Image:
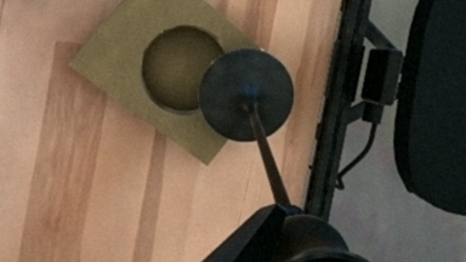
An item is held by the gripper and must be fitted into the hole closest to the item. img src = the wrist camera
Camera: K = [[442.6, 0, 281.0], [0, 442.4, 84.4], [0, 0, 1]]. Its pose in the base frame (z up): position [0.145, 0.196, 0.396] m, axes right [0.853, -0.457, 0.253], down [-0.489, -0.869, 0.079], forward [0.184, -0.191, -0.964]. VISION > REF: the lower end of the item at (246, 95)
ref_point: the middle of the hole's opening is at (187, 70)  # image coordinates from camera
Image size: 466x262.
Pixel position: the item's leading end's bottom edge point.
(246, 140)
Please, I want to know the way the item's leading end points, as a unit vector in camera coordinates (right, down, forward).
[-0.15, -0.19, 0.97]
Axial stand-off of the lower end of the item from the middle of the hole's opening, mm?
Hard to tell when looking along the axis: roughly 28 to 64 mm. A side view would help.
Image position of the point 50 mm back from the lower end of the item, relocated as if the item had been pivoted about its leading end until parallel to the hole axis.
(261, 103)
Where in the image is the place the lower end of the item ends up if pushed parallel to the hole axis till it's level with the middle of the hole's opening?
(239, 91)
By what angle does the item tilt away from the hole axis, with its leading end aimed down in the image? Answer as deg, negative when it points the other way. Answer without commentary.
-7
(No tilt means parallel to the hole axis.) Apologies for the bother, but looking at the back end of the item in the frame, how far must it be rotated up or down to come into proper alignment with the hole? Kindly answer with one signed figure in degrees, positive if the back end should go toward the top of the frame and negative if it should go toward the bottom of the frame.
+7°
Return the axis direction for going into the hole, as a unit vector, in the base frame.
[0.00, 0.00, -1.00]
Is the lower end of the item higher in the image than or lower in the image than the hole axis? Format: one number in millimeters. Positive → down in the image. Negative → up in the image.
16.9
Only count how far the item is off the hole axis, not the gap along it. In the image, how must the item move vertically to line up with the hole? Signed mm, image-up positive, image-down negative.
+16.9 mm
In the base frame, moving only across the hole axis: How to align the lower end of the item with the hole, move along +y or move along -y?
+y
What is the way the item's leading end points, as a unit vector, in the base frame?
[0.15, 0.05, -0.99]
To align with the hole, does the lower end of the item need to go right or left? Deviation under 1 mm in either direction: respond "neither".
Left
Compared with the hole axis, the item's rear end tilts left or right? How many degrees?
Left, 6°
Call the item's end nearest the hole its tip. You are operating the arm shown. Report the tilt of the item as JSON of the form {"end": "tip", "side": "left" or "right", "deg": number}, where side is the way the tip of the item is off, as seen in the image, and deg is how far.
{"end": "tip", "side": "right", "deg": 6}
